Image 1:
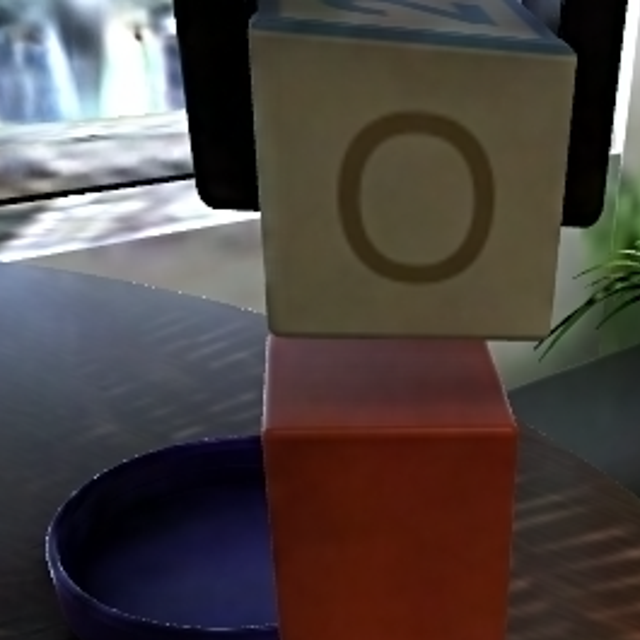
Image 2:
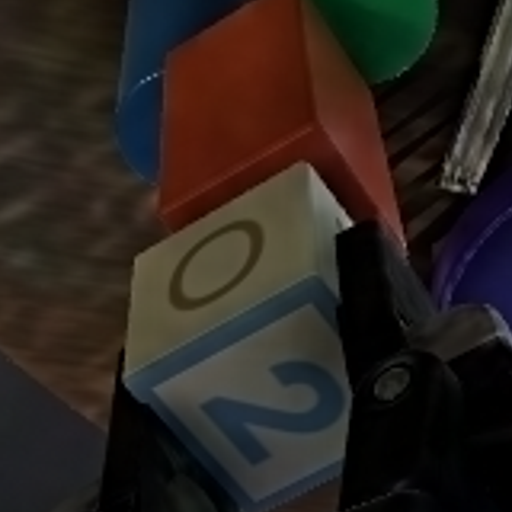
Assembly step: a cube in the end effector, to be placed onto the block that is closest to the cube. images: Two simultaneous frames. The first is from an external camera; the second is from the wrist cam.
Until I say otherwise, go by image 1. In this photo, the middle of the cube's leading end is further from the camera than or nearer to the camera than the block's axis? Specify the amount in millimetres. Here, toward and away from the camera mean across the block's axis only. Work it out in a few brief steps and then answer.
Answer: Image 1: leading end at (402, 291), block at (386, 375)
Image 2: leading end at (273, 277), block at (284, 236)
Let g be the gap along the axis, d the offset away from image 1's camera, and s the offset to the right in image 1
s ≈ 2.0 mm
In image 1 it looks 9.8 mm out along the axis: 0.91 g + 0.42 d = 9.8
In image 2 it looks 6.0 mm out along the axis: 0.53 g + 0.77 d + 0.34 s = 6.0
Solving: g = 11.1 mm, d = -0.7 mm
=> nearer, 0.7 mm

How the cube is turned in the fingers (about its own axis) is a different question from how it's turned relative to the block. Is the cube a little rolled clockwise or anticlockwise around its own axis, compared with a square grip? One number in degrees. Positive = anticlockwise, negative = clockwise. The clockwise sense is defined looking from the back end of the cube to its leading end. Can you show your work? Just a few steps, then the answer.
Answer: Across its leading end, its midline runs from (268, 288) to (527, 294)
Square in the fingers, that would run from (268, 287) to (527, 295)
So it's rolled about 1° anticlockwise
=> 1

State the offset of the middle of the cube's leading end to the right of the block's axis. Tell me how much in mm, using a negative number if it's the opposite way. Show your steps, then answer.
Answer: Leading end at (402, 291), block at (386, 375)
Gap along the axis ≈ 11.3 mm
Pushed straight on, it lands at (402, 378)
Its miss has a component of 16.1 px to the right
Scale that way ≈ 8.09 px/mm
Offset = 16.1 / 8.09 = 2.0 mm
=> 2.0

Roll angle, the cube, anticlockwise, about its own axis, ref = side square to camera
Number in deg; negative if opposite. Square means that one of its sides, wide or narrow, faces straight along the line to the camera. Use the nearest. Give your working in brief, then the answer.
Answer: Across its leading end, its midline runs from (268, 288) to (527, 294)
Square to the camera, that would run from (269, 284) to (529, 299)
So it's rolled about 5° anticlockwise
=> 5
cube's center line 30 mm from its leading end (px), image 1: (404, 13)
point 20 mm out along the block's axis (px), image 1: (384, 215)
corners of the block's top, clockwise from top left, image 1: (265, 327), (486, 329), (521, 428), (259, 432)
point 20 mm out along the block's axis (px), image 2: (291, 310)
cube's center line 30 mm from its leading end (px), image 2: (280, 404)
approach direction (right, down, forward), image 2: [-0.06, -0.56, 0.83]
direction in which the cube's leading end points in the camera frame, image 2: [-0.05, -0.56, 0.82]
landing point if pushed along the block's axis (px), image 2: (270, 237)

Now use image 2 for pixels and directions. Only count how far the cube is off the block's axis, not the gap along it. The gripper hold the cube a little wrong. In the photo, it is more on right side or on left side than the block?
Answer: Left side
